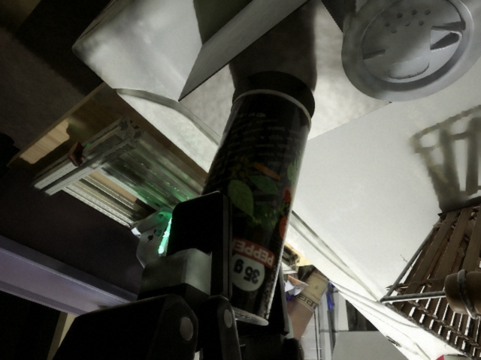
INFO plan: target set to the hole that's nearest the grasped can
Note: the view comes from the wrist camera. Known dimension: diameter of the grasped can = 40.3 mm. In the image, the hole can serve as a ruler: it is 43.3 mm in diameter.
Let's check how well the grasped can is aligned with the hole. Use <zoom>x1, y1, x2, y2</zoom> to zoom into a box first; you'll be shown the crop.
<zoom>120, 20, 420, 320</zoom>
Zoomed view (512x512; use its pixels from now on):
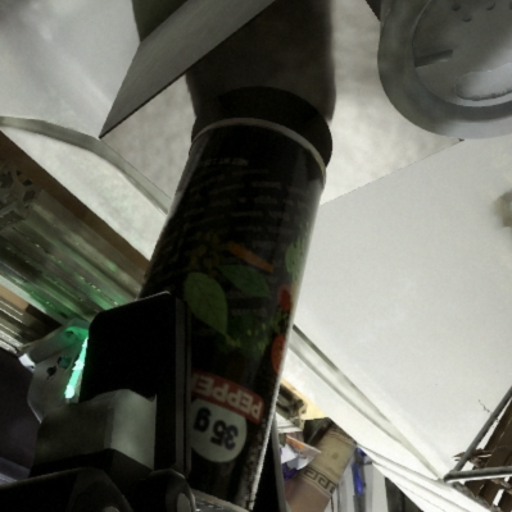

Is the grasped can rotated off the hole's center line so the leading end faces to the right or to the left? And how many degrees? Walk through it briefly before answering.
Leading end at (256, 168)
50 mm back along its center line: (212, 321)
If it were straight, that would be at (232, 310)
The difference has a component of 18.9 px to the left
At about 4.1 px/mm, that's 18.9 / 4.1 = 4.6 mm
Its tail end leans asin(4.6 / 50) = 5° that way, so its leading end points to the right
=> right, 5°

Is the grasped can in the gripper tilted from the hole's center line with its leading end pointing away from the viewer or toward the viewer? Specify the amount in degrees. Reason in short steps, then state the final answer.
If it were straight, the grasped can would be seen about 42° from end-on
It's seen about 52° from end-on
Its tail end leans 52 - 42 = 10° away from the viewer, so its leading end points toward the viewer
=> toward, 10°

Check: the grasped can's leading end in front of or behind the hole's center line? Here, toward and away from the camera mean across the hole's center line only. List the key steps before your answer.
Leading end at (256, 168), hole at (260, 147)
Gap along the axis ≈ 12.0 mm
Pushed straight in, it lands at (261, 141)
Its miss has a component of 6.5 px toward the viewer
Scale that way ≈ 2.57 px/mm
Offset = 6.5 / 2.57 = 2.5 mm
=> in front
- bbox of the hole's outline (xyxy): [191, 86, 332, 198]
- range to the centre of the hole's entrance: 17.4 cm
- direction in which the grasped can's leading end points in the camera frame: [0.27, -0.85, 0.45]
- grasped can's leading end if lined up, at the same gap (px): (255, 174)
